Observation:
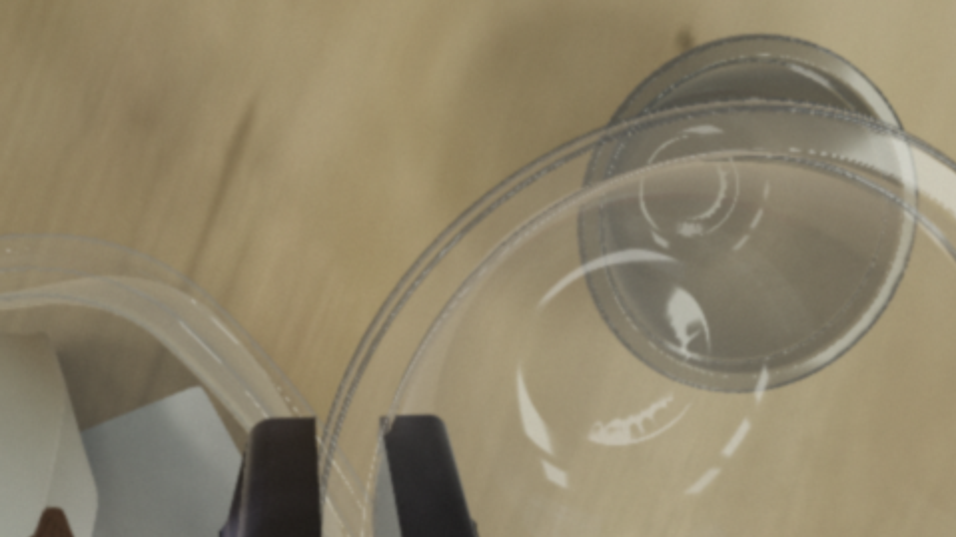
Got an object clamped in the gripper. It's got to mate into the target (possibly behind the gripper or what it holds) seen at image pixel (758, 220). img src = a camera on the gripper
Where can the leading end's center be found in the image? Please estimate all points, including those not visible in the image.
(622,358)

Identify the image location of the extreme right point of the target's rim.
(902,211)

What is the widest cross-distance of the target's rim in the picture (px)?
321 px

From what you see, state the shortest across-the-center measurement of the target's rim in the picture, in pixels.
290 px

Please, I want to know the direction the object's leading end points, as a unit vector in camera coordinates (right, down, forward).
[-0.28, -0.20, 0.94]

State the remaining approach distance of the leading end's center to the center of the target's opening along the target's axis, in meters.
0.0865 m

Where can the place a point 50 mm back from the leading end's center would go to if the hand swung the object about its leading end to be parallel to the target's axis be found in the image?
(731,491)

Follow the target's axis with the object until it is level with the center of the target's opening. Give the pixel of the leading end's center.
(529,246)

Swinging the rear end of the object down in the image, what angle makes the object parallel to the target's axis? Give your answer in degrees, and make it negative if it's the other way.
-1

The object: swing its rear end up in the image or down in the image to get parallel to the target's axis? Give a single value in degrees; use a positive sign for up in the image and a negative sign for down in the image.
+1

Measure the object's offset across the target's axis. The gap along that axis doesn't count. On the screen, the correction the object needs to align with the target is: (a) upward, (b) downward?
(a) upward

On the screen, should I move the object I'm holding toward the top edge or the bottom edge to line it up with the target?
top

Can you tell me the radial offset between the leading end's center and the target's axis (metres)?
0.0617 m
